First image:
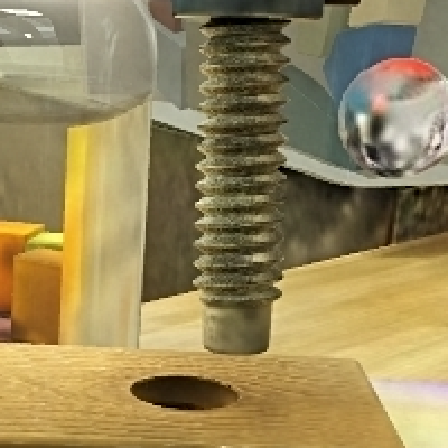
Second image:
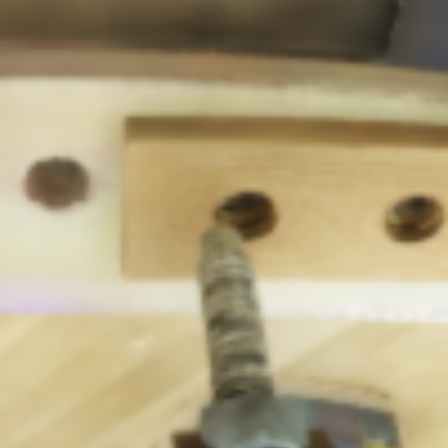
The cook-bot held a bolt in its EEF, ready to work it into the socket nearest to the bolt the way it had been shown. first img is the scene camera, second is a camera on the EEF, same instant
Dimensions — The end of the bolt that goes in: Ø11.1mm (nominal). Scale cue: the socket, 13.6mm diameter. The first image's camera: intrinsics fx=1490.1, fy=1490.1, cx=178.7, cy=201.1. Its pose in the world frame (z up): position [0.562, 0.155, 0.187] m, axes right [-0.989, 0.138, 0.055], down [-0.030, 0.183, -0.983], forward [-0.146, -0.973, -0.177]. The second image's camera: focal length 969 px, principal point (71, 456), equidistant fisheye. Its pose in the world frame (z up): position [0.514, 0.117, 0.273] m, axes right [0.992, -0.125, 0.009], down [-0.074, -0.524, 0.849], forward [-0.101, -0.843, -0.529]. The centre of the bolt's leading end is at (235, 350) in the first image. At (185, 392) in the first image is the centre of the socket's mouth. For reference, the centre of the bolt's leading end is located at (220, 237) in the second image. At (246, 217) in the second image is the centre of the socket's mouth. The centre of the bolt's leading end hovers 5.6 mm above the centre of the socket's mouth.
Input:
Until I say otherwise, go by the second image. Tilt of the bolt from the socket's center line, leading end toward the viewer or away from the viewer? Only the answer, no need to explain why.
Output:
toward

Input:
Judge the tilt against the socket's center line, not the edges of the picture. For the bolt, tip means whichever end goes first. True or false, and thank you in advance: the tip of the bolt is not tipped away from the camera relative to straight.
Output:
True

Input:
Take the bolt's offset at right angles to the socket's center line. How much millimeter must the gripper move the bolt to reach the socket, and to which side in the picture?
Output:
6.0 mm to the right
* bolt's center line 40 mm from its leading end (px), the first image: (246, 31)
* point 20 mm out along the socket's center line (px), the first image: (194, 237)
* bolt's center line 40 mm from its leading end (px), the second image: (245, 411)
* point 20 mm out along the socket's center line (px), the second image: (259, 290)
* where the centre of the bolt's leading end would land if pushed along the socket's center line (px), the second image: (217, 218)
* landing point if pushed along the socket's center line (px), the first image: (233, 393)
